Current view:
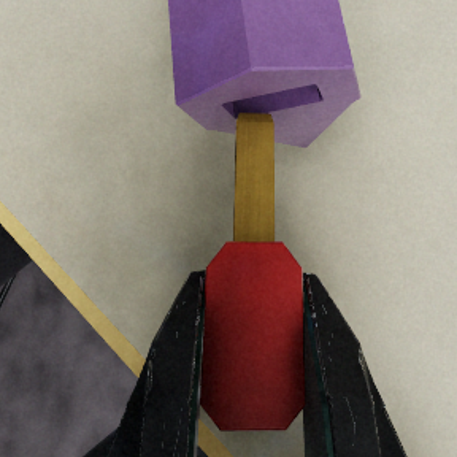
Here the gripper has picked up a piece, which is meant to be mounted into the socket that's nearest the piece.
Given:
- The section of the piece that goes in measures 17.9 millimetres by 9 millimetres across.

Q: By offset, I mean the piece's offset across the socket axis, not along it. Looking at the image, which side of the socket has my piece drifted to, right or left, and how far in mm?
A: Left, 5 mm

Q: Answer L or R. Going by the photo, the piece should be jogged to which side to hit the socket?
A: R

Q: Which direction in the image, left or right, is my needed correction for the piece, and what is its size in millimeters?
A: Right, 5 mm

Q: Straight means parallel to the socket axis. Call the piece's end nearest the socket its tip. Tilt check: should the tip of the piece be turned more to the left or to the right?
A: left

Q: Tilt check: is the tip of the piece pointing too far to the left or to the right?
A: right
